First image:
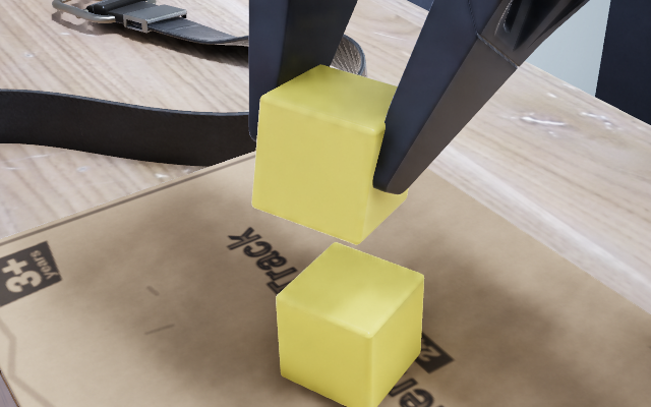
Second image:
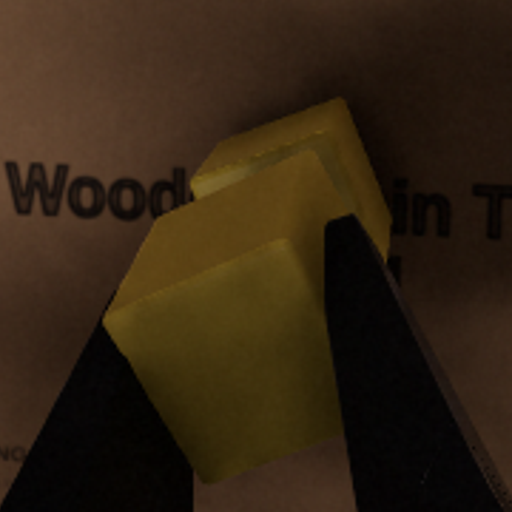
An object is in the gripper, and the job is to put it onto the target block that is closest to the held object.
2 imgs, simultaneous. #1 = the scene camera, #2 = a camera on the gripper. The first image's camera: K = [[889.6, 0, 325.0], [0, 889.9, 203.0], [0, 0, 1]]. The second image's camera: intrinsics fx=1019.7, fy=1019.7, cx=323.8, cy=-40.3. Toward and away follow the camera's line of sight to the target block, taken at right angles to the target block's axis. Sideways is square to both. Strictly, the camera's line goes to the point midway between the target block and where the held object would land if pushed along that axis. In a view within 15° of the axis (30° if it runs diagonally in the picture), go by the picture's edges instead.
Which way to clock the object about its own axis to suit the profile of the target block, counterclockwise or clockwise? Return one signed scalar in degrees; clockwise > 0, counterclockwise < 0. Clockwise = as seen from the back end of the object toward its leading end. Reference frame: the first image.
5
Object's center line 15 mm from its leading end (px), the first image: (339, 140)
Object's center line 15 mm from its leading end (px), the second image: (258, 318)
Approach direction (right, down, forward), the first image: [0.02, 0.83, 0.55]
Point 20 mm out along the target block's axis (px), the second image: (266, 275)
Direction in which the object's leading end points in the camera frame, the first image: [-0.11, 0.87, 0.47]
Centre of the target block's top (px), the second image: (286, 227)
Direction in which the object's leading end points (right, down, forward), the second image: [0.11, -0.24, 0.96]
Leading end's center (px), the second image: (276, 256)
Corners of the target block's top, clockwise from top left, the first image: (272, 295), (334, 239), (426, 273), (370, 336)
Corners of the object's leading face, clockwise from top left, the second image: (154, 216), (313, 144), (398, 297), (241, 361)
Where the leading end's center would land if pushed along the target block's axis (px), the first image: (332, 286)
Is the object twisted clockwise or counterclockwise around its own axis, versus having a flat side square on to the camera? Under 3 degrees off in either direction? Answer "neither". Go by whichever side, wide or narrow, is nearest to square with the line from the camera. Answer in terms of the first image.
Clockwise
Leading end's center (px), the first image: (330, 203)
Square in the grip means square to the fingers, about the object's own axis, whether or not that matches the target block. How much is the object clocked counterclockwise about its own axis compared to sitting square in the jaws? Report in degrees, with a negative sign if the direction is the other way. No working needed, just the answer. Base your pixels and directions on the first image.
6
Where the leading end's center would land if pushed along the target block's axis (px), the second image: (297, 204)
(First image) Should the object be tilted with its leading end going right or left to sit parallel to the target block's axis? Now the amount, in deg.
8 degrees right
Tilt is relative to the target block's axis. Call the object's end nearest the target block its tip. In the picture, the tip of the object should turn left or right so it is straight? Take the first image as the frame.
right
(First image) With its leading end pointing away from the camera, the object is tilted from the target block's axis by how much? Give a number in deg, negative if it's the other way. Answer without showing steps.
-5
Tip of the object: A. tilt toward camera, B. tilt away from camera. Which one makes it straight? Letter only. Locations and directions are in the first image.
B
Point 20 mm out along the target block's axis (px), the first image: (350, 212)
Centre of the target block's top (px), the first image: (350, 284)
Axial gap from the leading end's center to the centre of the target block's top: 23 mm
